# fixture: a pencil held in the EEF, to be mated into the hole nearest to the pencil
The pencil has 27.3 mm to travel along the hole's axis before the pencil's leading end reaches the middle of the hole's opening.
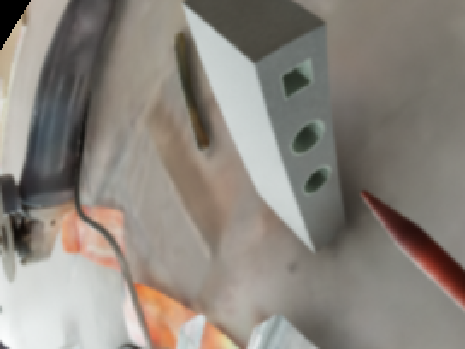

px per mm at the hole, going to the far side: 1.8
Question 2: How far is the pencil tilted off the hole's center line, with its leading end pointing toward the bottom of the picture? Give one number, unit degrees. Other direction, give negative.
-0.8
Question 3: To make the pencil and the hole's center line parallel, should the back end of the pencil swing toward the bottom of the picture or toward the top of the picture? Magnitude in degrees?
up, 0.8°
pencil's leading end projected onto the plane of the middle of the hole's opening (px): [299, 132]
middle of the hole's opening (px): [307, 137]
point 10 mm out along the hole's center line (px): [328, 157]
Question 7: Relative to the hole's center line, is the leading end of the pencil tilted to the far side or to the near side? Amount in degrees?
near side, 0.6°
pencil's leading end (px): [361, 191]
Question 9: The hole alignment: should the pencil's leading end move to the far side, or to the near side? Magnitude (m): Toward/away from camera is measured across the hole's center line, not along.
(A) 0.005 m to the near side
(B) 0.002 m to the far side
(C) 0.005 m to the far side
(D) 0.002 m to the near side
C
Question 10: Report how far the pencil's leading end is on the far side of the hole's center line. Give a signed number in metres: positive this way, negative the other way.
-0.005
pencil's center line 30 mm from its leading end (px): [445, 271]
